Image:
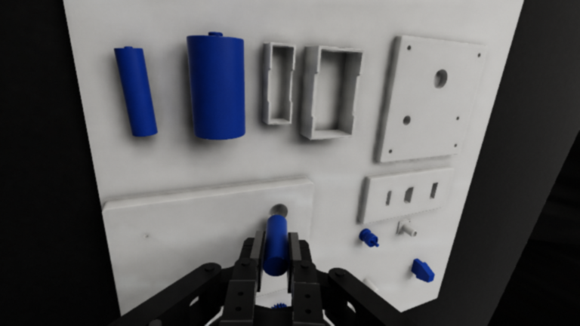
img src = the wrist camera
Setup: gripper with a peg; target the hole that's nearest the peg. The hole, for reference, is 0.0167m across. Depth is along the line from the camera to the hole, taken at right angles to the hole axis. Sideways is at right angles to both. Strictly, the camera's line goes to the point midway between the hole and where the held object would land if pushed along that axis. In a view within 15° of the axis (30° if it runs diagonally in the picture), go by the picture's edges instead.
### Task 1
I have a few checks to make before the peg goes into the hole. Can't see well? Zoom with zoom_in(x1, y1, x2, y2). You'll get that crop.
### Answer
zoom_in(240, 170, 360, 290)
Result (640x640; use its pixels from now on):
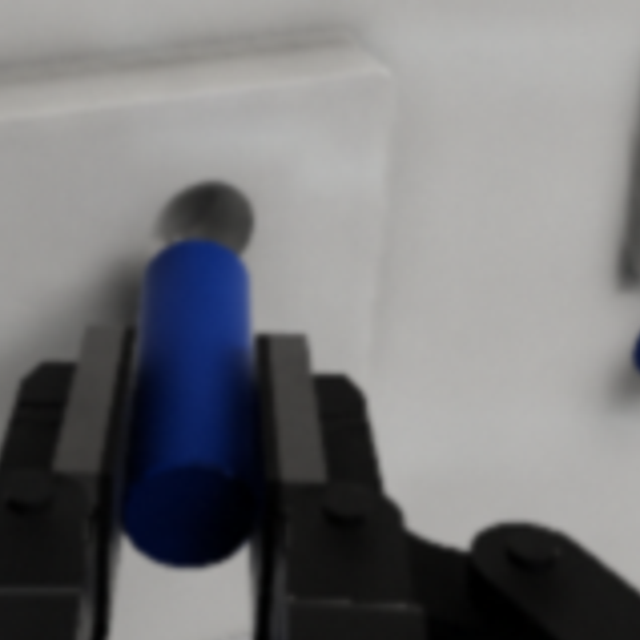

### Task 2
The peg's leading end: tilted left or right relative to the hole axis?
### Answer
Right

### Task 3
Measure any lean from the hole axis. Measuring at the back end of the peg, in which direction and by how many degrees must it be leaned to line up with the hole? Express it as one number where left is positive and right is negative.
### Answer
-19°
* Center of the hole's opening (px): (202, 232)
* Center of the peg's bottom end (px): (196, 284)
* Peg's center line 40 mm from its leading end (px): (190, 466)
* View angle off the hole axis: 37°
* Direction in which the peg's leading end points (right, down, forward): [-0.03, -0.36, 0.93]
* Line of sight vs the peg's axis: 33°
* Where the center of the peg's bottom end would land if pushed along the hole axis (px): (177, 258)
